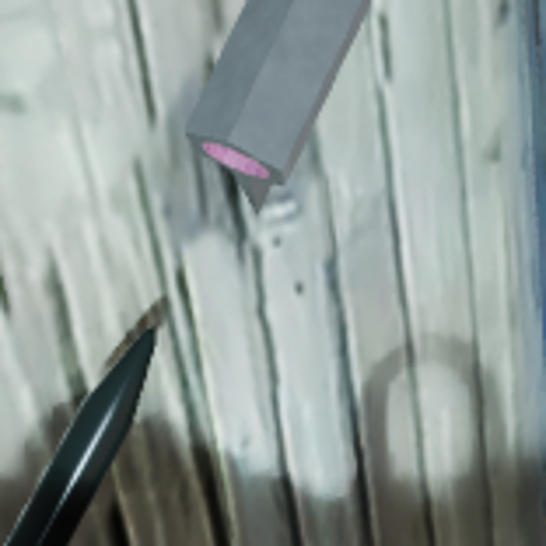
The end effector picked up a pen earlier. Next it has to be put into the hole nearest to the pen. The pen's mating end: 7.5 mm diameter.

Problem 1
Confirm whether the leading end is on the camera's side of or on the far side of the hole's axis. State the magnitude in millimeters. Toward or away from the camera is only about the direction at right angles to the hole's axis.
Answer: Unclear from this view: somewhere between 10 mm to the camera's side and 0 mm. A closer look or another angle would help.
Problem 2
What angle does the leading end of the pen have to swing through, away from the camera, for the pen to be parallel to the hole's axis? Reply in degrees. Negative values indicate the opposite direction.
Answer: -5
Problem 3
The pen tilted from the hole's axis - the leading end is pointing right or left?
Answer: right
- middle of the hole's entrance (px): (235, 160)
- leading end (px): (156, 323)
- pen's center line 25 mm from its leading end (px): (68, 486)
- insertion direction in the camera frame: [0.43, -0.90, 0.03]
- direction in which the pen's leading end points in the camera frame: [0.48, -0.87, 0.11]
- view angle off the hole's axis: 77°
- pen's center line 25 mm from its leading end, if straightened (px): (78, 486)
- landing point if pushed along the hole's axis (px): (236, 155)
